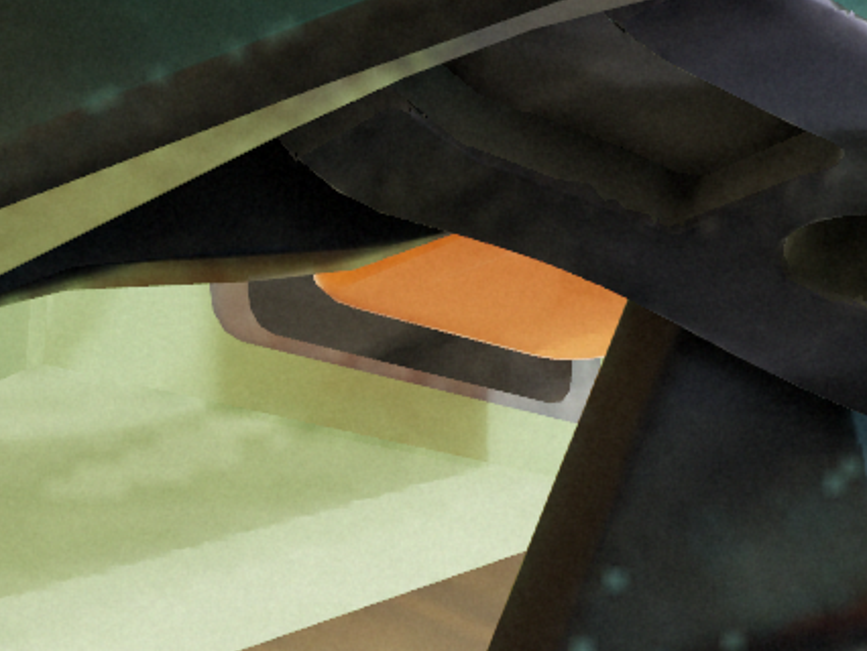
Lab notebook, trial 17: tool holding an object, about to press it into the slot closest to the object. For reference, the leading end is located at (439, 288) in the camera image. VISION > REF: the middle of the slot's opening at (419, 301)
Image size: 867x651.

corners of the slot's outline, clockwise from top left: (251, 181), (570, 278), (572, 409), (246, 327)
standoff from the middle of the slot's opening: 2 mm
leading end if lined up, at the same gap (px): (440, 292)
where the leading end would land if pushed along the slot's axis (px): (418, 297)

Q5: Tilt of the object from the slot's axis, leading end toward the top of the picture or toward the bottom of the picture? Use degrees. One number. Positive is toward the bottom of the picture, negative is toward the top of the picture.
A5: 0

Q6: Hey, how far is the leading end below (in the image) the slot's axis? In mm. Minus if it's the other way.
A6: 0

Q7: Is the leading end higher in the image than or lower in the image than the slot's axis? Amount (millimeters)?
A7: 0 mm

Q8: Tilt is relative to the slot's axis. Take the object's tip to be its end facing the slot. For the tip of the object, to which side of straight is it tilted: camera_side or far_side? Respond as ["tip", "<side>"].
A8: ["tip", "far_side"]

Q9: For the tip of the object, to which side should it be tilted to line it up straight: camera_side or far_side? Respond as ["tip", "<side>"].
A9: ["tip", "camera_side"]
